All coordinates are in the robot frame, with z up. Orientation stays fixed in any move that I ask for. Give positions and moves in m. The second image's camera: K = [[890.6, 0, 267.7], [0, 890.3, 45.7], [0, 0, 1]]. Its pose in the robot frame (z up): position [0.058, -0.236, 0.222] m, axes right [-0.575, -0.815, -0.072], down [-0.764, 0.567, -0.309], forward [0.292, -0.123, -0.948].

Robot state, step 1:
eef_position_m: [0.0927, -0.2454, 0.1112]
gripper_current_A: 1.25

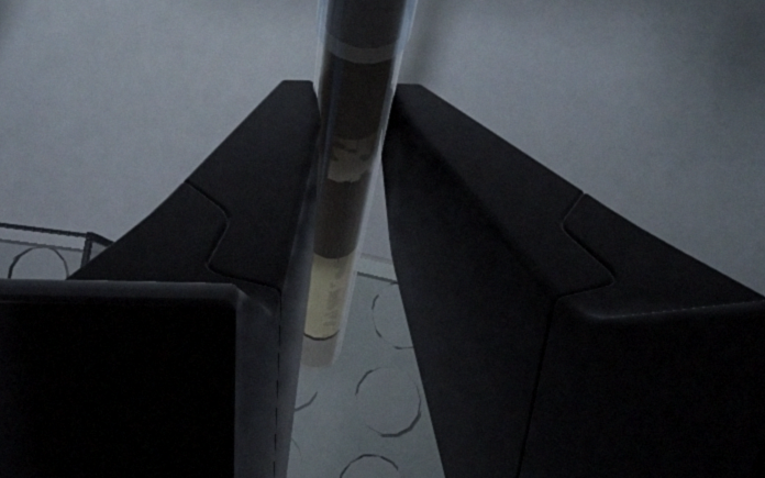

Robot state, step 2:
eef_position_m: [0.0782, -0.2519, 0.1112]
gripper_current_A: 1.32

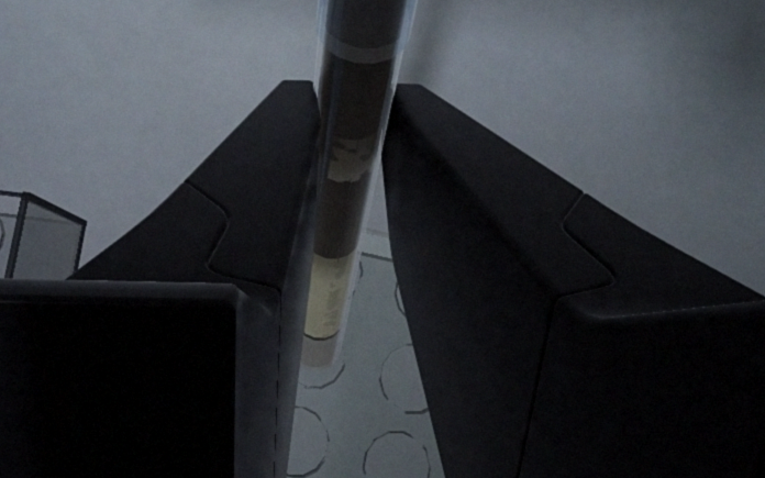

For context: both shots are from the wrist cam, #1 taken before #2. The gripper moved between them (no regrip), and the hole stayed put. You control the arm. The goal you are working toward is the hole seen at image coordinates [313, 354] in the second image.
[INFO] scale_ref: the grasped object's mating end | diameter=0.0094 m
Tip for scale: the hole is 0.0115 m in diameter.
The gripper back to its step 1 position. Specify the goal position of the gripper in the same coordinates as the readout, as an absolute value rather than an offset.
[0.0927, -0.2454, 0.1112]
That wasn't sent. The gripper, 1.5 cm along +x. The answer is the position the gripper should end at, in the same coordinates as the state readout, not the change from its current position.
[0.0932, -0.2519, 0.1112]
